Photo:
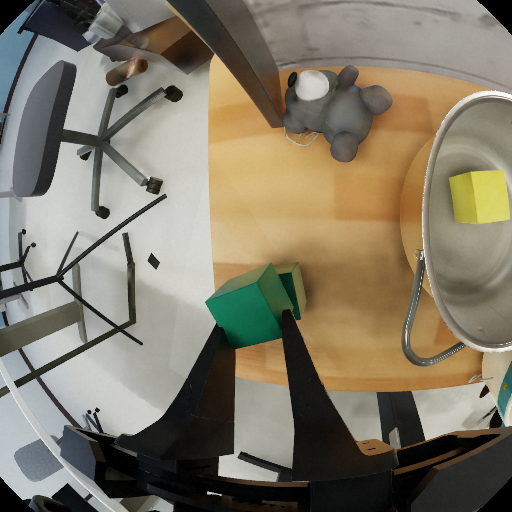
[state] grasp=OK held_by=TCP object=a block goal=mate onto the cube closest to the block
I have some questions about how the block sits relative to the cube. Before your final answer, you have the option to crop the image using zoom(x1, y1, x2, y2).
zoom(200, 210, 340, 350)
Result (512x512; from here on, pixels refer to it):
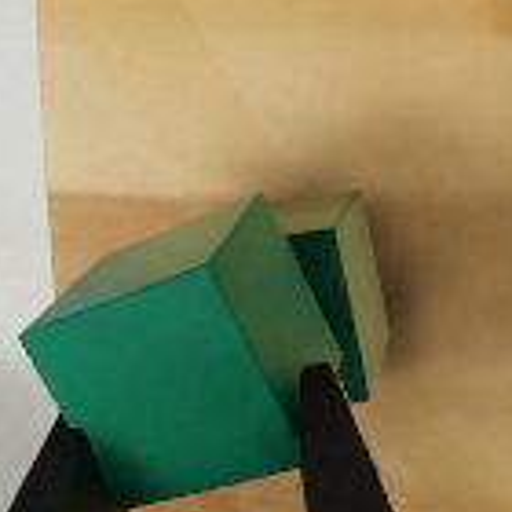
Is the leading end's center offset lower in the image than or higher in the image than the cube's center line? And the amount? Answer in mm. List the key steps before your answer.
Leading end at (220, 306), cube at (263, 330)
Gap along the axis ≈ 4.2 mm
Pushed straight on, it lands at (228, 297)
Its miss has a component of 28.8 px up in the image
Scale that way ≈ 5.87 px/mm
Offset = 28.8 / 5.87 = 4.9 mm
So: Higher, 4.9 mm
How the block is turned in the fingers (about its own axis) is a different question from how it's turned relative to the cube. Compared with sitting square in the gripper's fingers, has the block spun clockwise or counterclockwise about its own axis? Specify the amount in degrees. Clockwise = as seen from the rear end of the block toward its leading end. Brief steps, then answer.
Across its leading end, its midline runs from (178, 223) to (260, 384)
Square in the fingers, that would run from (194, 218) to (244, 387)
So it's rolled about 11° counterclockwise
So: Counterclockwise, 11 degrees
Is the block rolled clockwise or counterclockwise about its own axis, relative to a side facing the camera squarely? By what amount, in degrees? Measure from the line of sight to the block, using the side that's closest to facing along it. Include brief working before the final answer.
Across its leading end, its midline runs from (178, 223) to (260, 384)
Square to the camera, that would run from (141, 256) to (300, 356)
So it's rolled about 34° clockwise
So: Clockwise, 34 degrees
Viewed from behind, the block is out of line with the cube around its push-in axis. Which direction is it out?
Counterclockwise
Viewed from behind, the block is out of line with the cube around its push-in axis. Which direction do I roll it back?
Clockwise
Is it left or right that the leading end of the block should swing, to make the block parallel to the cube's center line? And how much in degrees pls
Right, 2 degrees
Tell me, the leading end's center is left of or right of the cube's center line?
Left
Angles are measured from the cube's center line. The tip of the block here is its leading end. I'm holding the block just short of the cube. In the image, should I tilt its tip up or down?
Down
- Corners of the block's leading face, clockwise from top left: (100, 255), (263, 188), (344, 357), (183, 407)
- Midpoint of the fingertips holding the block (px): (193, 399)
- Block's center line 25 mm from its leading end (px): (169, 386)
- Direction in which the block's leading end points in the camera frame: [0.28, -0.27, 0.92]
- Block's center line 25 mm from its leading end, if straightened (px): (162, 369)
